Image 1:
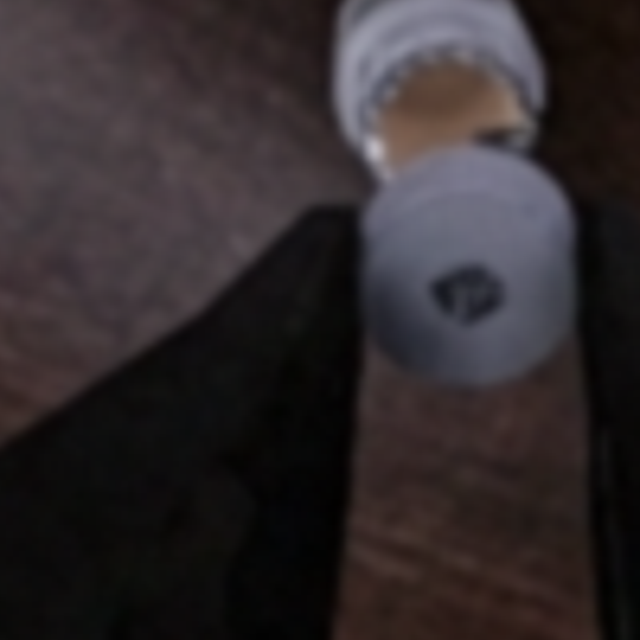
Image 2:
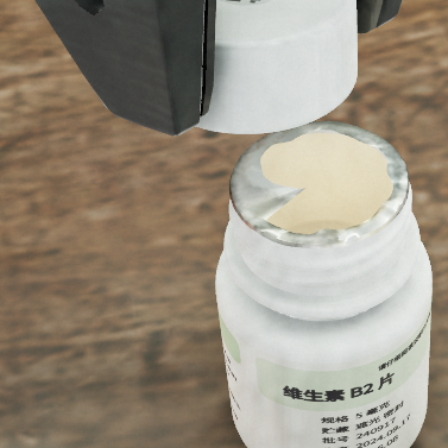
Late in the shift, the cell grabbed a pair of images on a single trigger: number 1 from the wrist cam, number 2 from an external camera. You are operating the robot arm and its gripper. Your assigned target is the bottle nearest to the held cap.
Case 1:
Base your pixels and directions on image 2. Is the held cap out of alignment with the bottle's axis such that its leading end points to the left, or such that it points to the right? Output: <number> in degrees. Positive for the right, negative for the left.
-2

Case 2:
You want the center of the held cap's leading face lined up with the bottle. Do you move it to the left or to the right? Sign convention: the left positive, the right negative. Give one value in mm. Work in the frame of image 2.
-7

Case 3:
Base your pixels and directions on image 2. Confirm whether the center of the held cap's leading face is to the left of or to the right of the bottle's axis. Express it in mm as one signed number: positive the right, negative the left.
-7

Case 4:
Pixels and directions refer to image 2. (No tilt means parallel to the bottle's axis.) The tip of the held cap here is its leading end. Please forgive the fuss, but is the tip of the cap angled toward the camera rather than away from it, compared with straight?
Yes

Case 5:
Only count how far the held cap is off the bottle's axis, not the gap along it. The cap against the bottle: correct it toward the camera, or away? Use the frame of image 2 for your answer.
toward the camera

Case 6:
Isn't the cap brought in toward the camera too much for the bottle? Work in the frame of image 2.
No
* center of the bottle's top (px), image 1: (449,132)
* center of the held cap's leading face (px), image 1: (469,243)
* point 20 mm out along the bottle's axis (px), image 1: (462,191)
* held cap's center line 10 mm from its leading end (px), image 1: (468,285)
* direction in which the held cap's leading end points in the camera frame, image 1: [0.00, -0.40, 0.92]
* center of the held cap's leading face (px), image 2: (251,73)
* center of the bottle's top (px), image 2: (318,179)
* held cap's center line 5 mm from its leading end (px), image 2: (249,37)
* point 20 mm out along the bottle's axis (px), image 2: (313,52)
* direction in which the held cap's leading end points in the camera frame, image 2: [0.01, 0.72, 0.69]
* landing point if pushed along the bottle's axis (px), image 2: (258,147)
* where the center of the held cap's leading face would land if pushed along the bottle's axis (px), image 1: (461,204)
